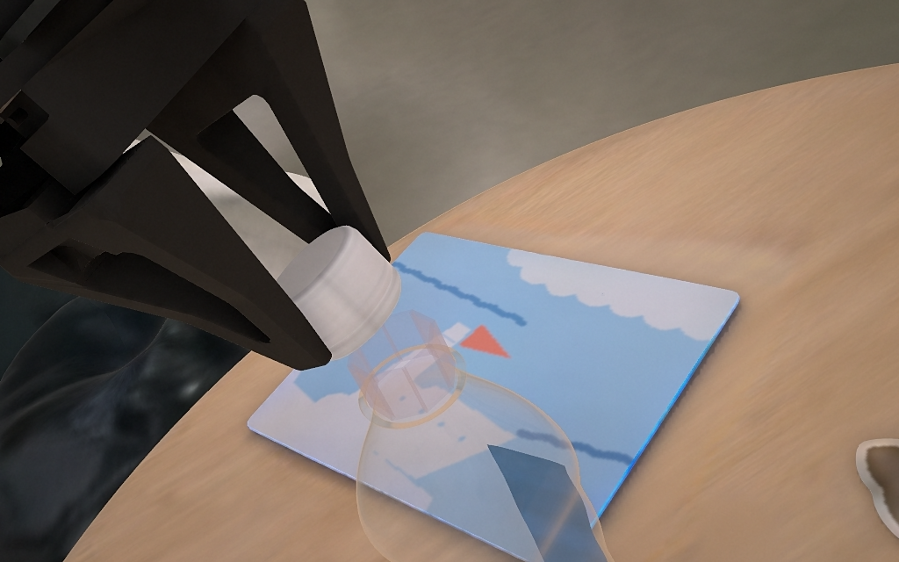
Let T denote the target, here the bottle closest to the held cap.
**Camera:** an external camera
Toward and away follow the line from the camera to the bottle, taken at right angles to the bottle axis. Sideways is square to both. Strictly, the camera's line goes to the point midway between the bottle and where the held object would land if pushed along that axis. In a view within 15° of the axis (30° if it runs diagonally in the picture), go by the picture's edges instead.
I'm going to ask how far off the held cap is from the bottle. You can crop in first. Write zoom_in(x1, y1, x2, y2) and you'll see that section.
zoom_in(280, 210, 530, 460)
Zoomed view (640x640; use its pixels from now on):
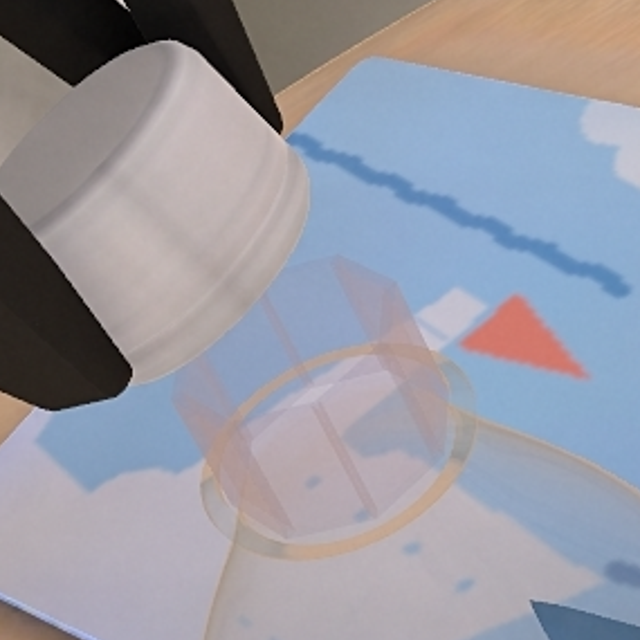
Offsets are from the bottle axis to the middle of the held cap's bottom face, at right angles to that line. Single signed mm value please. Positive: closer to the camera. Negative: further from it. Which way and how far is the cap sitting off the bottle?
-3.6
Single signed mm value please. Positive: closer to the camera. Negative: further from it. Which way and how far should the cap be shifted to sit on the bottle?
3.6
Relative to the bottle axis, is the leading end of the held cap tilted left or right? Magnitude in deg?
17° right
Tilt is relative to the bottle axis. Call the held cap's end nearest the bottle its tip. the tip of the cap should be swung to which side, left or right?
left
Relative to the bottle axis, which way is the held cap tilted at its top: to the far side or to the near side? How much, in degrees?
12° to the far side
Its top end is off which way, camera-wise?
Away from the camera.
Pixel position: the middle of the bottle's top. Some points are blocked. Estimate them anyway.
(283, 340)
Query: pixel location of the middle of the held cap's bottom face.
(209, 279)
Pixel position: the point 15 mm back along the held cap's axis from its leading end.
(111, 187)
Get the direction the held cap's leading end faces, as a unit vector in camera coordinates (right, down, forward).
[0.64, 0.66, 0.39]
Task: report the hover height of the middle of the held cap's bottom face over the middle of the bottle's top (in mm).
9.1
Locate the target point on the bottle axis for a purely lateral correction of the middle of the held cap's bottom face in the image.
(251, 278)
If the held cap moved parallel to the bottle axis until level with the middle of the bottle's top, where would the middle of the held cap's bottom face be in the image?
(242, 340)
